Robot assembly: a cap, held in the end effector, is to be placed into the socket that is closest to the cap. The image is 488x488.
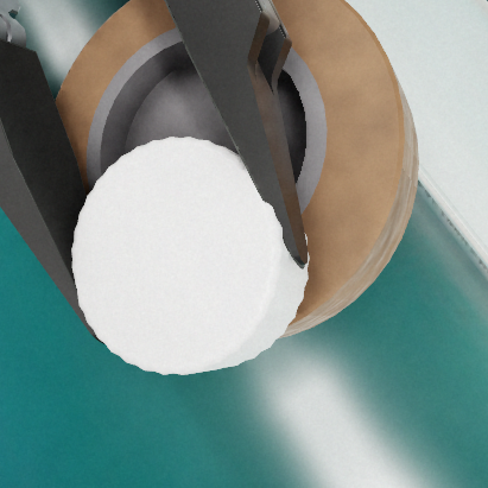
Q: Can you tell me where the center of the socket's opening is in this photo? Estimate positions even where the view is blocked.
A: [194, 142]
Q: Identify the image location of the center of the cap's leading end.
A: [204, 257]
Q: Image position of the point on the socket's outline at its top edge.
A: [233, 37]
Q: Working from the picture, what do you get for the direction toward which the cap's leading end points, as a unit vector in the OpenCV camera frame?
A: [0.49, 0.23, 0.84]
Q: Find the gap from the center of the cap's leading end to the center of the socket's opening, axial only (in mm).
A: 2
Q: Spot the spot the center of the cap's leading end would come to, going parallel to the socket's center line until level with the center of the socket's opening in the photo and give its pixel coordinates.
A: [210, 258]
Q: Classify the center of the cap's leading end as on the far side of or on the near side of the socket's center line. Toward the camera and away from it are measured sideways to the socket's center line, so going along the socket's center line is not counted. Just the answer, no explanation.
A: near side
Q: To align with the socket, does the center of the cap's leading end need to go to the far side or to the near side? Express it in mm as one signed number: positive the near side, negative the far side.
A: -11
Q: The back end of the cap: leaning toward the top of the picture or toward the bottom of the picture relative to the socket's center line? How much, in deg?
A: 0°
